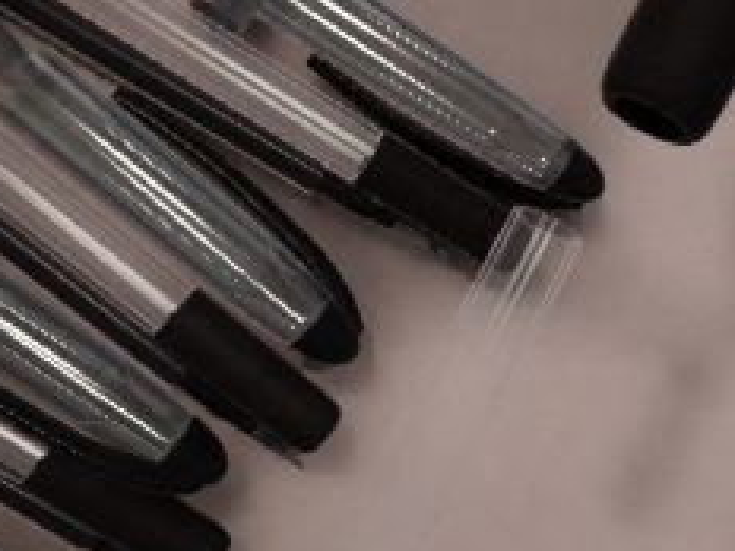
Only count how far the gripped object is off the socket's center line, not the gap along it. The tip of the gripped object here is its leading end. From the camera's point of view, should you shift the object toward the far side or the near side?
The far side
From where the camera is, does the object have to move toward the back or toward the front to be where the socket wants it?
back
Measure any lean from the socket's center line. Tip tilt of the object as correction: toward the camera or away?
As correction, the tip should be tilted 8° toward the camera.
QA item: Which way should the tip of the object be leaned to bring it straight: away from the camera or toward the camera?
The tip should be leaned 8° toward the camera.
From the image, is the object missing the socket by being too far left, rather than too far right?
Yes
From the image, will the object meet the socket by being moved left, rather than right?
No
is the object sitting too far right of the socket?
no
